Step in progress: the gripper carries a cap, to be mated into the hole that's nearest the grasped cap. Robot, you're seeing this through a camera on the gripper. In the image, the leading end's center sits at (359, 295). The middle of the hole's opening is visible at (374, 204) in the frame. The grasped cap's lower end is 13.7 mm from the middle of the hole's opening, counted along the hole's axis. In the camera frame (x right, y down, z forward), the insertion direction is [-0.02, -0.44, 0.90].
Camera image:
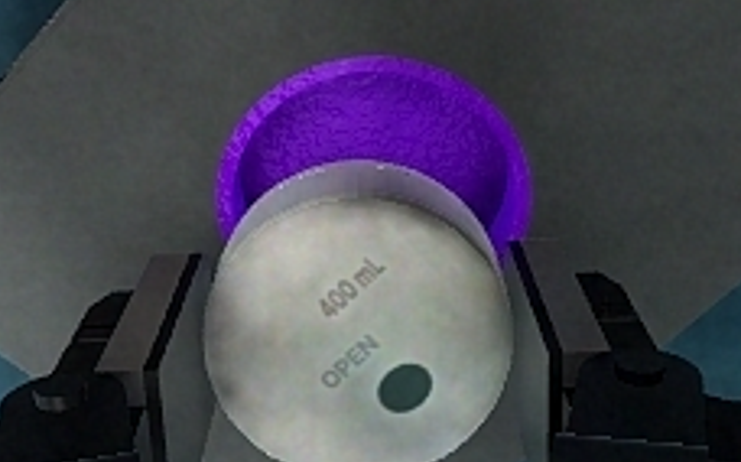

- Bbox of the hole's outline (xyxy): [232, 71, 515, 324]
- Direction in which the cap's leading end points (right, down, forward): [-0.03, -0.28, 0.96]

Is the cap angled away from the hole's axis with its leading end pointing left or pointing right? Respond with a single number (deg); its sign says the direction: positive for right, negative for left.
-0.2

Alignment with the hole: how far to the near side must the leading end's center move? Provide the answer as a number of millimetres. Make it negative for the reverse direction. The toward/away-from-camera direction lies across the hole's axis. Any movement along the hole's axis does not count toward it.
+7.5

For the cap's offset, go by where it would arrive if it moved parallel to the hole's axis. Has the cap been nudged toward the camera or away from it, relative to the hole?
Away from it
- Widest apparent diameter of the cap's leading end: 283 px
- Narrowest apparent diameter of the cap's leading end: 262 px
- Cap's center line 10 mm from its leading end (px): (359, 323)
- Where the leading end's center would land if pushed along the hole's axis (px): (360, 248)

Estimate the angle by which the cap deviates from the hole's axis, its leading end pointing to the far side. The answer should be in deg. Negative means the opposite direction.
+9.5
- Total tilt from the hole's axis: 9.5°
